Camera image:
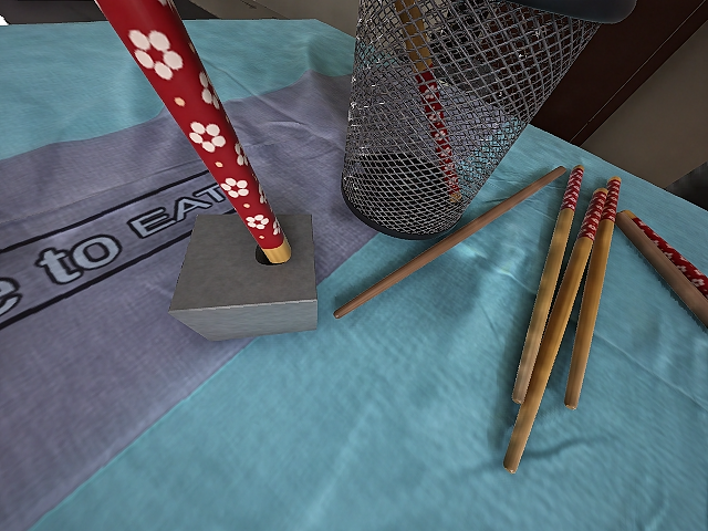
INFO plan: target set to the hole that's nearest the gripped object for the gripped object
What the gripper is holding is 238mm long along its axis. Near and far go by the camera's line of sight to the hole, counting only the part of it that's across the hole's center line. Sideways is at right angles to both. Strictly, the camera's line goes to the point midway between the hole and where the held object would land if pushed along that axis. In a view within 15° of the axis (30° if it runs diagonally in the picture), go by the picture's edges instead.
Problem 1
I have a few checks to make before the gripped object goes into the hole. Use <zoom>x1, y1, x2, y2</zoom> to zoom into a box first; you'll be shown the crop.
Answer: <zoom>220, 200, 340, 320</zoom>
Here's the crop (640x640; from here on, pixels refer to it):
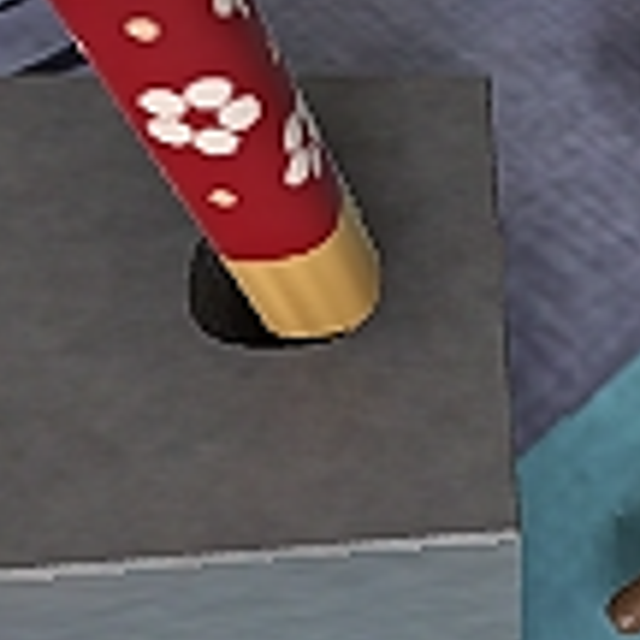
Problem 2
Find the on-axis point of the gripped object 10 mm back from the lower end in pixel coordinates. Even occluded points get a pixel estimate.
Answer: [270, 198]
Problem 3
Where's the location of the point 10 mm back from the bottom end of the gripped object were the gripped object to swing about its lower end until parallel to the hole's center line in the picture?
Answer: [304, 196]
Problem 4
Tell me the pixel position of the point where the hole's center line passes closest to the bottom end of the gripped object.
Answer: [279, 261]
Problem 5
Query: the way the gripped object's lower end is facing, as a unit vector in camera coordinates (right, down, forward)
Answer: [0.04, 0.52, 0.85]
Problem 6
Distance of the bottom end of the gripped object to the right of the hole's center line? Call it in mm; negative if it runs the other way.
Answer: +2.3
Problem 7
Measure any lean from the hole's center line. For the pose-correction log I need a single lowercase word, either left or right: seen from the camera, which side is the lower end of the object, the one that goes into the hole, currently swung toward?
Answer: right
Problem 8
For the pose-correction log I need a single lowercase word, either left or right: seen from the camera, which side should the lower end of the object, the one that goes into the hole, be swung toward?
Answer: left
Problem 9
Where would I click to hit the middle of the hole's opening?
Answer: [283, 273]
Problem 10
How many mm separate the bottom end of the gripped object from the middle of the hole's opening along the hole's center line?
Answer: 1.4 mm
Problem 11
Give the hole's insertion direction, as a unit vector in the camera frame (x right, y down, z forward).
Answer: [-0.15, 0.54, 0.83]
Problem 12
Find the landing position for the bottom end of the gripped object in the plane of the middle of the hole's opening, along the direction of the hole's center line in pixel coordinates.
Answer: [329, 308]
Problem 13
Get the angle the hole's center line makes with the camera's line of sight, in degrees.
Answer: 37°
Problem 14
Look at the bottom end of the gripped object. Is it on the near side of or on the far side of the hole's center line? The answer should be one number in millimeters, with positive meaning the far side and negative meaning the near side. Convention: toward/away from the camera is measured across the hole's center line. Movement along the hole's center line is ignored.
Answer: -3.5
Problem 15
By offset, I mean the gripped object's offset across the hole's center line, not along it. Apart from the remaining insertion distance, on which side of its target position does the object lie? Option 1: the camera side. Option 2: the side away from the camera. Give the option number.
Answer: 1
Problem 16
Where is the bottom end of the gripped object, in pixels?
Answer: [326, 296]
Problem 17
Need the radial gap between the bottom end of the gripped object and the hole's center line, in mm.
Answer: 4.2 mm
